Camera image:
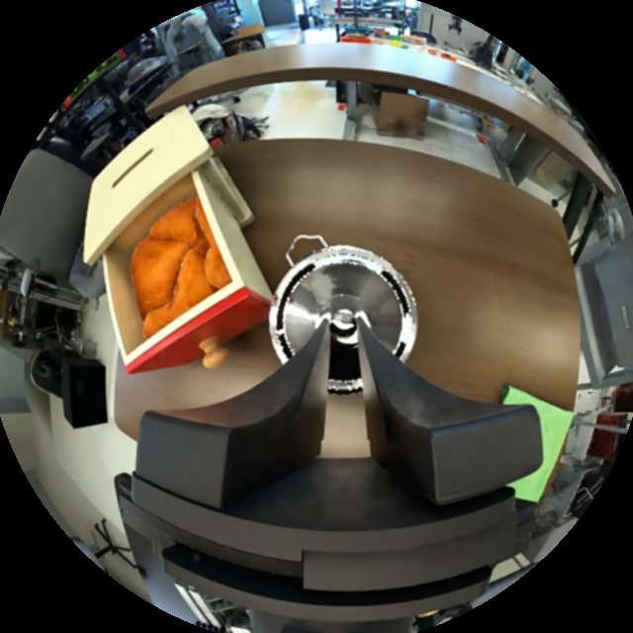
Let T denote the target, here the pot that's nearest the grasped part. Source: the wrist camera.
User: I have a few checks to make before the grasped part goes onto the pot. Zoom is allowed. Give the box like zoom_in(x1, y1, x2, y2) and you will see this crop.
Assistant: zoom_in(220, 200, 510, 490)
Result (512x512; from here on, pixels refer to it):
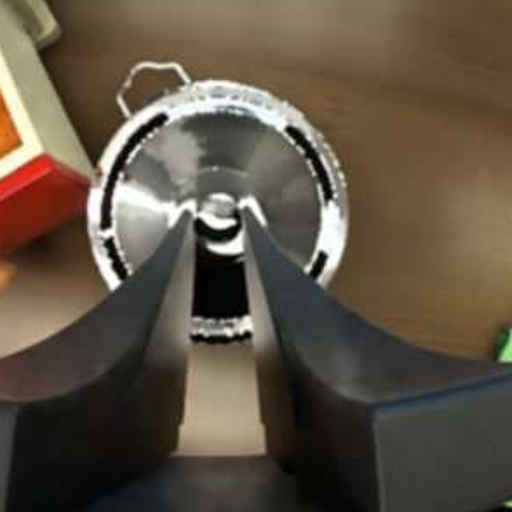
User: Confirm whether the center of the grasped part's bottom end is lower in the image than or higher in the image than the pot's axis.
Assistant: Lower
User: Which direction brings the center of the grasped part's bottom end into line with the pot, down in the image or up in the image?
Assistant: Up
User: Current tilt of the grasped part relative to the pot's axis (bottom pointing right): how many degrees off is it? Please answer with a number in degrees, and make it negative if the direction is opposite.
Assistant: 2
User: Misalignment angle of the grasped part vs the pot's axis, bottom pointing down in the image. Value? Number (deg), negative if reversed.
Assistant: -13
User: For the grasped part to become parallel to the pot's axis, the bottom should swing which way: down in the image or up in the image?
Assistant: Down
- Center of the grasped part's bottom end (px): (217, 217)
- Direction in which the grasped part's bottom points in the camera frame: [0.13, -0.05, 0.99]
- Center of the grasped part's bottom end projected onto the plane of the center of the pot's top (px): (216, 225)
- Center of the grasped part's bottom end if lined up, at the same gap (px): (211, 170)
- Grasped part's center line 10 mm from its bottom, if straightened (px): (218, 213)
